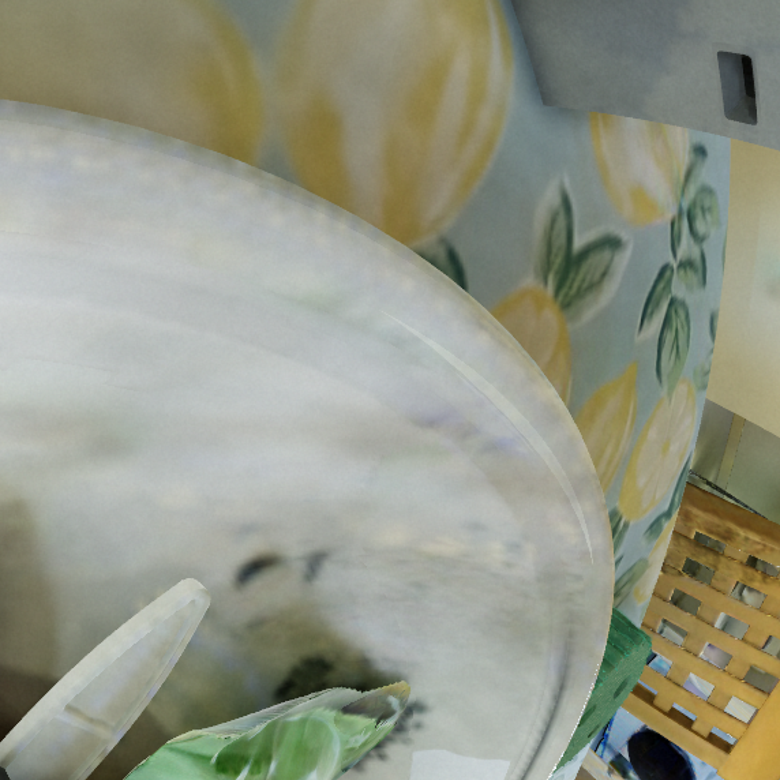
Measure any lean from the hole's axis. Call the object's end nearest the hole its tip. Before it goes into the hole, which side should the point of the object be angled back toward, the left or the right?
It should be angled back toward the right.
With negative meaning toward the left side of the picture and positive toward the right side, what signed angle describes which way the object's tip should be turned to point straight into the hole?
+8°
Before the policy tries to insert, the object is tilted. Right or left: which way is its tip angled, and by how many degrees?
Left, 8 degrees
